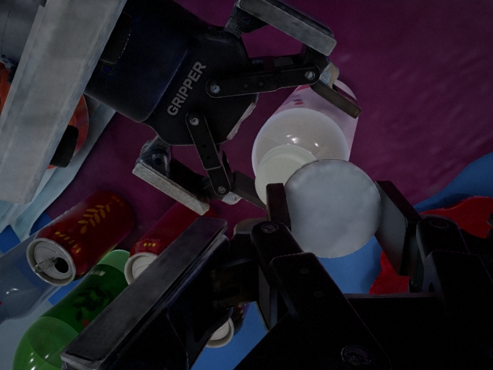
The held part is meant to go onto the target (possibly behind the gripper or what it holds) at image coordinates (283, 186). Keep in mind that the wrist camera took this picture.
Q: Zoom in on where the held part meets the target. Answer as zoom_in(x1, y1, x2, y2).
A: zoom_in(213, 0, 493, 280)
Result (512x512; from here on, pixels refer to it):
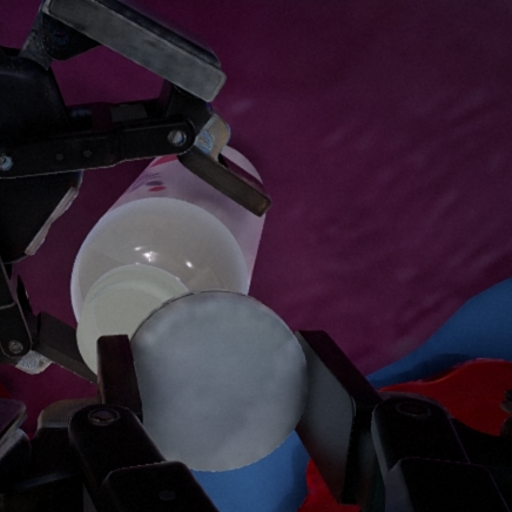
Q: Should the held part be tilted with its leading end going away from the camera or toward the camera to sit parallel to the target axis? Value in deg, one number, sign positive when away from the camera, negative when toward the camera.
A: -11.0
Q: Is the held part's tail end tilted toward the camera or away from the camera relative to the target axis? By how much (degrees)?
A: Toward, 11.0 degrees
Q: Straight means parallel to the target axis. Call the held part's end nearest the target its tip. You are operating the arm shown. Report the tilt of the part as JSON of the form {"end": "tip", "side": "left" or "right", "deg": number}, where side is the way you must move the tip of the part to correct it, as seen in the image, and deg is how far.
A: {"end": "tip", "side": "right", "deg": 11.2}
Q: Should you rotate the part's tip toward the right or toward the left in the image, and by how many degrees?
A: Toward the right, 11.2°
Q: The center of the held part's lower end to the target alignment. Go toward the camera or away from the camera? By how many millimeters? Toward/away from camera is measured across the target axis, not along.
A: Away, 30.3 mm
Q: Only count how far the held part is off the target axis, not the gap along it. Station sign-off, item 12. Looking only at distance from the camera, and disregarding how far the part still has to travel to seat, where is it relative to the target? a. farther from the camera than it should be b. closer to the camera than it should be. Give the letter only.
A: b
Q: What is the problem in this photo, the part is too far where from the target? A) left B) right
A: B
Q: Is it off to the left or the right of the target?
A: right
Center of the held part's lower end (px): [208, 372]
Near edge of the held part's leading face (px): [238, 291]
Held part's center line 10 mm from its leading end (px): [215, 388]
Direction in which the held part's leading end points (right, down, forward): [0.04, -0.30, 0.95]
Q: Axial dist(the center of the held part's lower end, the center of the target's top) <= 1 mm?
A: No
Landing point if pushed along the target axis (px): [230, 280]
